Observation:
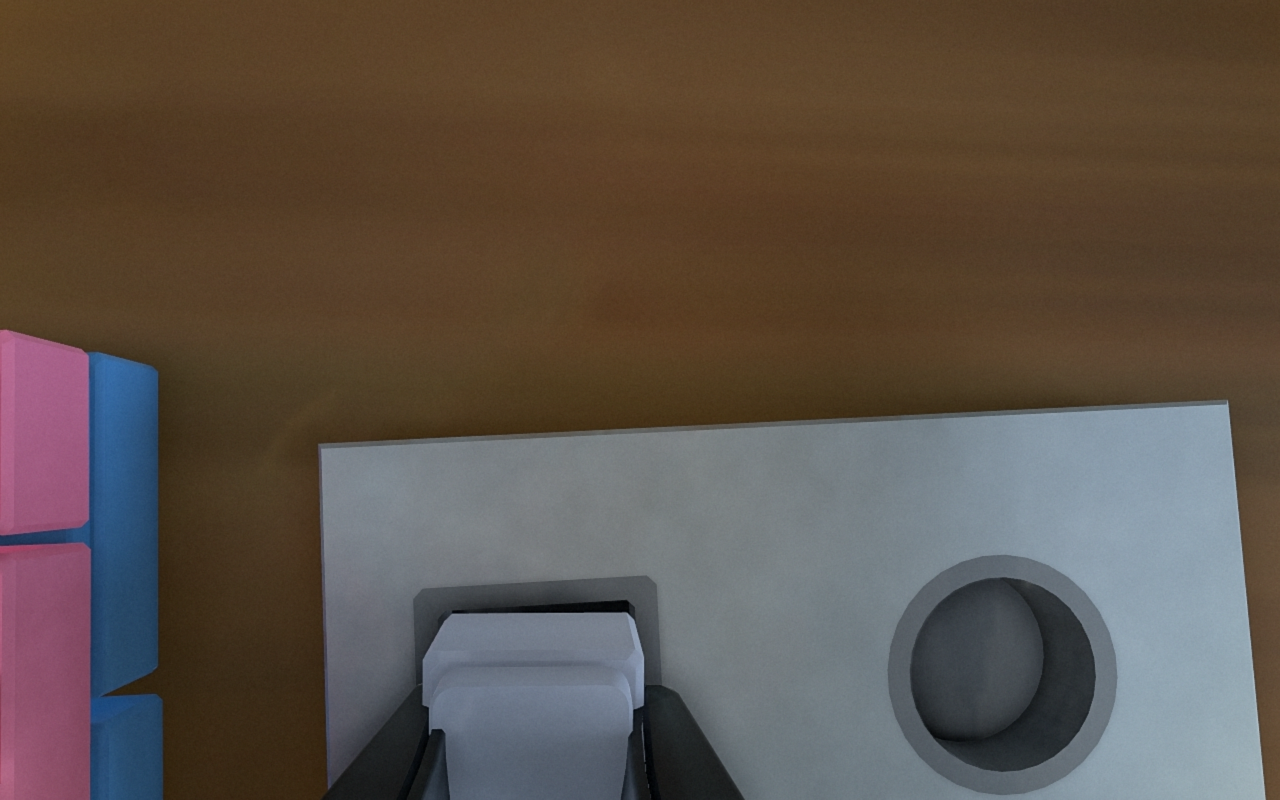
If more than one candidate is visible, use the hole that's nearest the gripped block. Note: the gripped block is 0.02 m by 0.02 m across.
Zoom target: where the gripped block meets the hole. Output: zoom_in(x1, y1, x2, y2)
zoom_in(220, 380, 640, 800)
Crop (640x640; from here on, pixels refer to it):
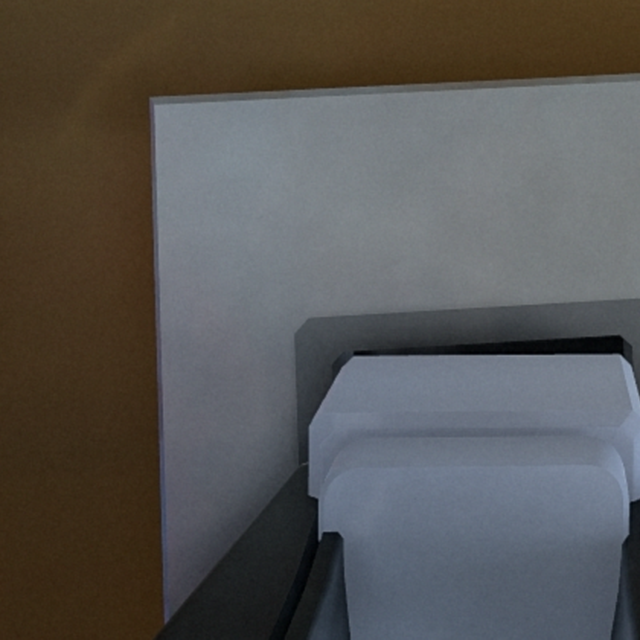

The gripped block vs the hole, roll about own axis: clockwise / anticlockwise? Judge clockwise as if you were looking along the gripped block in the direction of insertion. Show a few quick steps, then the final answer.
Across its leading end, its midline runs from [341, 499] to [629, 495]
Matched to the hole, that would run from [341, 507] to [629, 487]
So it's rolled about 3° clockwise
Answer: Clockwise

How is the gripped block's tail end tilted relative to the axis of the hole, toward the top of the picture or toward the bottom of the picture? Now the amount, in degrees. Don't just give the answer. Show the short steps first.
Leading end at [486, 497]
20 mm back along its center line: [474, 609]
If it were straight, that would be at [474, 579]
The difference has a component of 30.6 px toward the bottom of the picture
At about 18.13 px/mm, that's 30.6 / 18.13 = 1.7 mm
Its tail end leans asin(1.7 / 20) = 5° that way, so its leading end points toward the top of the picture
Answer: Down, 5°

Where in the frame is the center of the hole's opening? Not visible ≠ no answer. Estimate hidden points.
[489, 495]

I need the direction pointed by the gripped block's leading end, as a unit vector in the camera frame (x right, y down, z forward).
[-0.07, -0.01, 1.00]

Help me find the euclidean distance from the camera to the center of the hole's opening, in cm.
11.3 cm

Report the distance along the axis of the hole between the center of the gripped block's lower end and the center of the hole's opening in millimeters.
Unclear when looking along the axis: roughly 0 to 8 mm. A look from the side would help.

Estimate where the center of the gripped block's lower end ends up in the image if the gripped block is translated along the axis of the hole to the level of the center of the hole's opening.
[487, 491]
